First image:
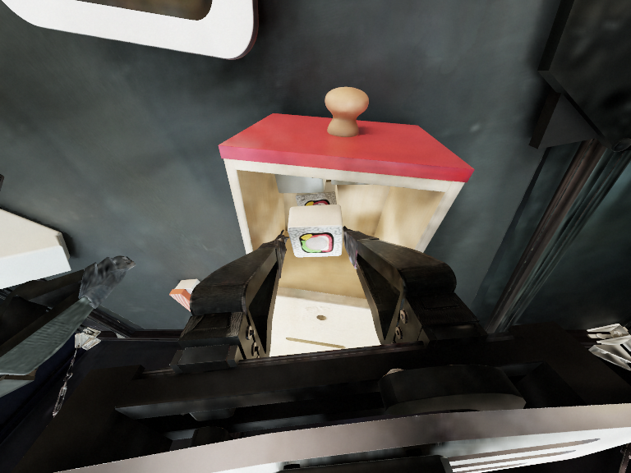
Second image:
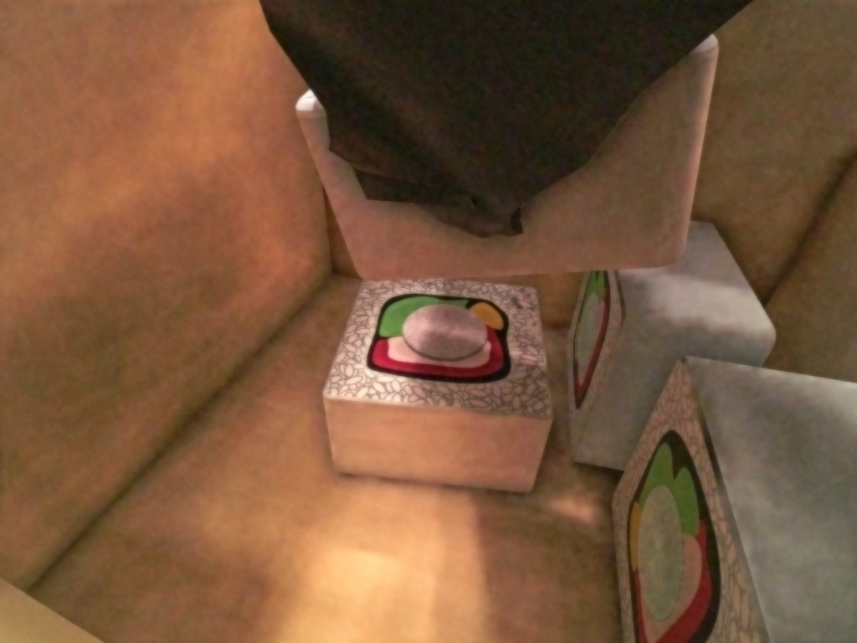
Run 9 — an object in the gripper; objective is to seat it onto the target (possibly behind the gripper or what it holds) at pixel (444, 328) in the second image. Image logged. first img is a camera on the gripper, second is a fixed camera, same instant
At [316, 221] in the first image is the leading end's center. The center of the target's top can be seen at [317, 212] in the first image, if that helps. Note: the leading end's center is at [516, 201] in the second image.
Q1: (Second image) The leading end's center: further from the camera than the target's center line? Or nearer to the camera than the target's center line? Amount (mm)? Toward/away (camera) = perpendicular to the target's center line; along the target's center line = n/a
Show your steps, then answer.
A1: The second image: leading end at [516, 201], target at [444, 328]
The first image: leading end at [316, 221], target at [317, 212]
Let g be the gap along the axis, d the offset away from the second image's camera, and s the offset to the right in the second image
s ≈ 9.2 mm
In the second image it looks 18.5 mm out along the axis: 0.77 g + 0.63 d - 0.04 s = 18.5
In the first image it looks 0.5 mm across the axis (right is positive): -0.95 d - 0.3 s = 0.5
Solving: g = 27.3 mm, d = -3.4 mm
Answer: Nearer, 3.4 mm
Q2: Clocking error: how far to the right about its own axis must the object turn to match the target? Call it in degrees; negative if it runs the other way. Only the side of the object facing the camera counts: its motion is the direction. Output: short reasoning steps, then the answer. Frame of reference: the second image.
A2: Across its leading end, its midline runs from [393, 212] to [662, 187]
Matched to the target, that would run from [389, 221] to [658, 178]
So it's rolled about 8° to the left
Answer: 8
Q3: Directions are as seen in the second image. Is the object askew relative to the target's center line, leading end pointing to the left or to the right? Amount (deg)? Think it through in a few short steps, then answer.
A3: Leading end at [516, 201]
10 mm back along its center line: [508, 131]
If it were straight, that would be at [527, 127]
The difference has a component of 19.1 px to the left
At about 7.91 px/mm, that's 19.1 / 7.91 = 2.4 mm
Its back end leans asin(2.4 / 10) = 14° that way, so its leading end points to the right
Answer: Right, 14°
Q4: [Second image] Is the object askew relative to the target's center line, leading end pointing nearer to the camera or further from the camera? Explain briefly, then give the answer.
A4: If it were straight, the object would be seen about 66° from end-on
It's seen about 61° from end-on
Its back end leans 66 - 61 = 5° nearer to the camera, so its leading end points further from the camera
Answer: Further
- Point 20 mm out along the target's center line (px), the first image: [315, 225]
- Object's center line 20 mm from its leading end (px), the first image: [316, 241]
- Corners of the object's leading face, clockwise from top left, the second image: [420, 158], [646, 129], [686, 277], [353, 290]
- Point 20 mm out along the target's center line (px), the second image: [450, 230]
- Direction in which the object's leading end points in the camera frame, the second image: [0.22, 0.73, 0.65]
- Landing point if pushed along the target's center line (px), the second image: [493, 346]
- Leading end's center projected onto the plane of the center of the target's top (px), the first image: [320, 203]
